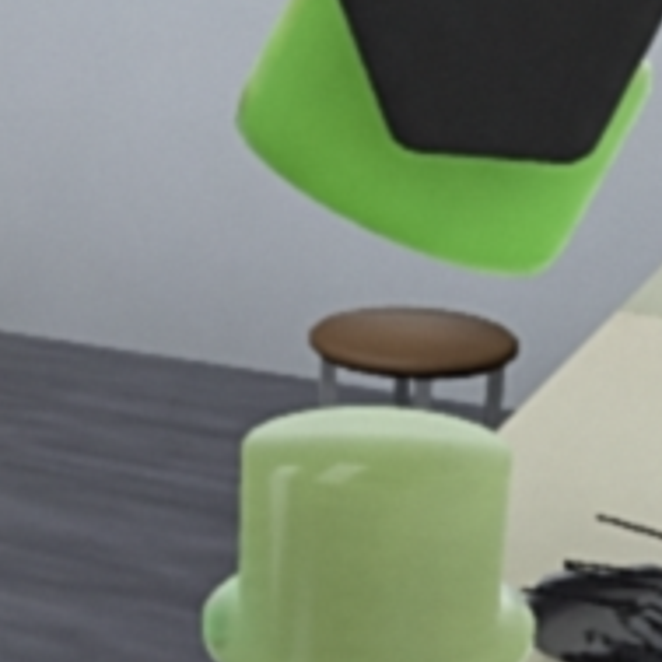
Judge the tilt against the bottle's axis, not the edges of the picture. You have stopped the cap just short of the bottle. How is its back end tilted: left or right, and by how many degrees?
Right, 22°

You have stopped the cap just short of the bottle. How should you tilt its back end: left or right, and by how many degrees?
Left, 22°

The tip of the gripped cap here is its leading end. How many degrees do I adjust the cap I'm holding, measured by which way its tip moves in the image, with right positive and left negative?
22°

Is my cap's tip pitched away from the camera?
Yes.

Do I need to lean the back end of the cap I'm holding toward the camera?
No.

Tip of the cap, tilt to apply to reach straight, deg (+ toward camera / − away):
8°
